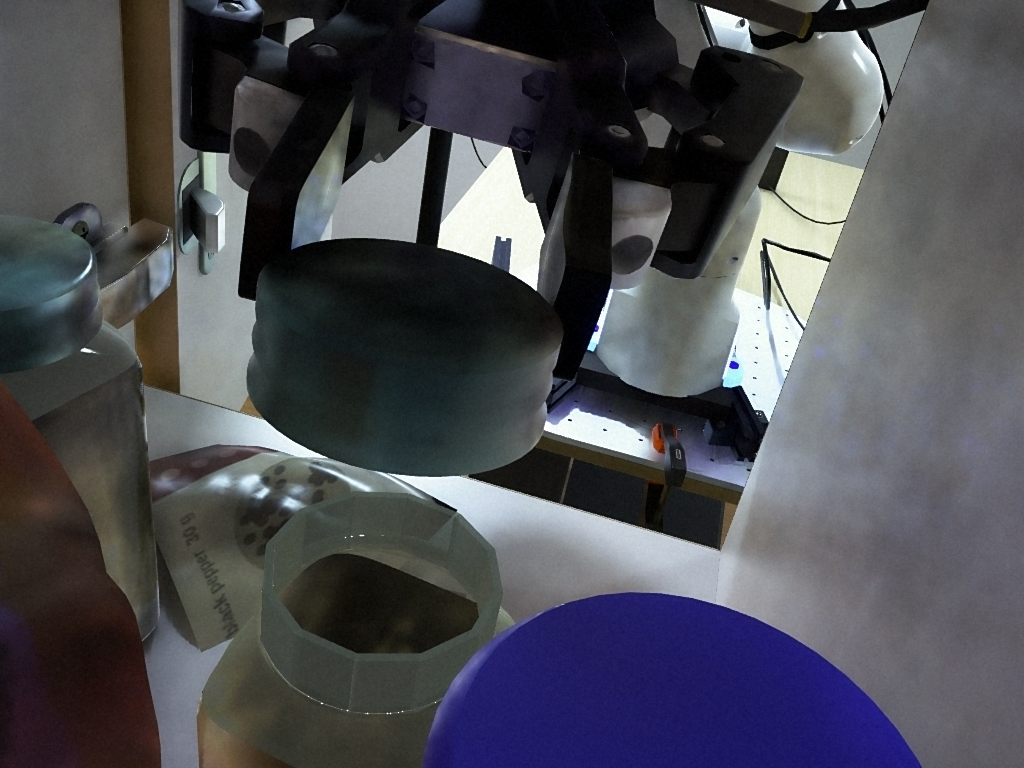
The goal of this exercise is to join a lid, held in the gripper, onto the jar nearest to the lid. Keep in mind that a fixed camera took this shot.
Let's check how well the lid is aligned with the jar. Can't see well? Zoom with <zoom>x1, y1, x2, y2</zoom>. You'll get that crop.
<zoom>50, 188, 630, 768</zoom>
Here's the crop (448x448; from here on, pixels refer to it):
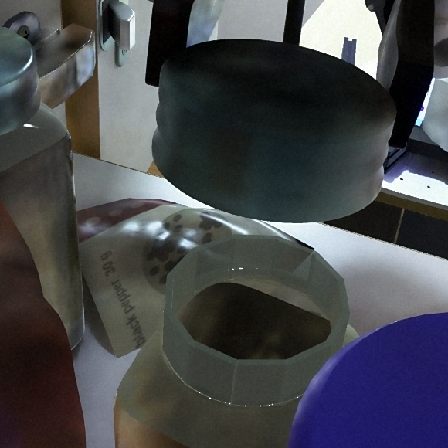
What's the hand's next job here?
Swing the lid's top 2° to the left and 6° toward the viewer, pivoting on its lower end. Move the lid 1.1 mm to the right and 4.0 mm toward the viewer. Then guide it straight on.
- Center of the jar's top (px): (258, 293)
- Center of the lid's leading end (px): (270, 158)
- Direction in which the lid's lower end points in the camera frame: [-0.20, 0.87, 0.44]
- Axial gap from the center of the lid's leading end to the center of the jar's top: 31.9 mm
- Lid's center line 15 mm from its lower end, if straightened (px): (279, 91)
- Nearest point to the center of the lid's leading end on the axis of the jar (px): (274, 171)
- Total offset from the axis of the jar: 4.2 mm
